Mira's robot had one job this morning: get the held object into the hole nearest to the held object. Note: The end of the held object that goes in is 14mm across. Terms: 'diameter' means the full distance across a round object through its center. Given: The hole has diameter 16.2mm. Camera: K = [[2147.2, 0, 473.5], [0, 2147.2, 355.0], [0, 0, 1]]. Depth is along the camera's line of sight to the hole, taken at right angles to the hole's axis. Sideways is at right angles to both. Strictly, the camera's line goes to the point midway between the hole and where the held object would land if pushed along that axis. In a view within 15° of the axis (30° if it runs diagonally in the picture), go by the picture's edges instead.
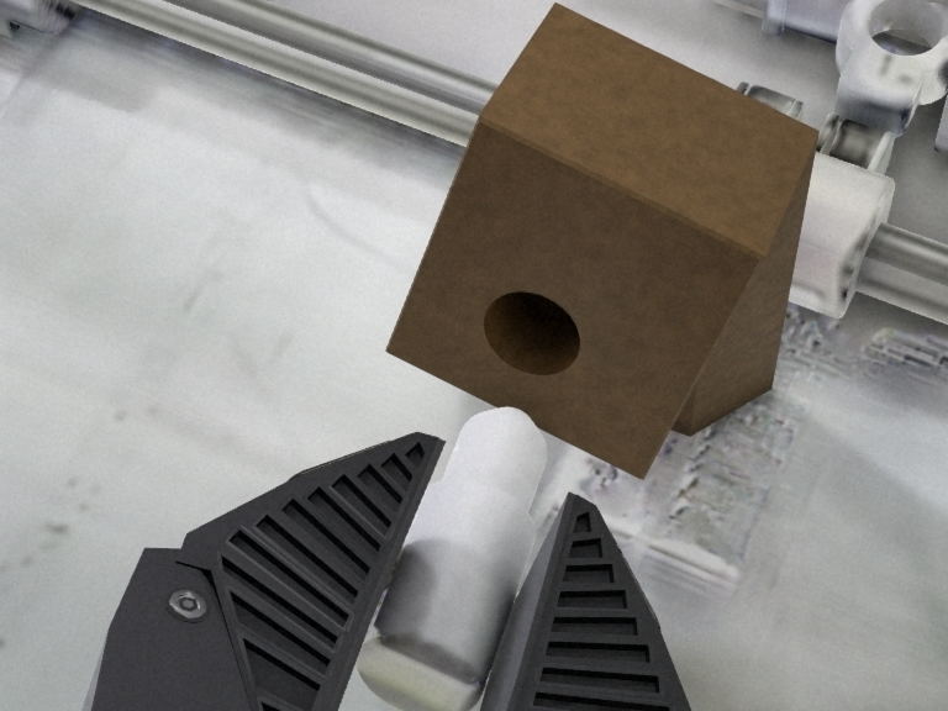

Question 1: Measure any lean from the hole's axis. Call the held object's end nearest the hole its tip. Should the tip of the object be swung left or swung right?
It should be swung right.
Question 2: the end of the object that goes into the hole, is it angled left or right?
left
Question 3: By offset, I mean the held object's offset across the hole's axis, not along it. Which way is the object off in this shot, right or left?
It's off to the right.
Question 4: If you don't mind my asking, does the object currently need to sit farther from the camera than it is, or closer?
closer
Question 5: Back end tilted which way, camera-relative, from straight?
Away from the camera.
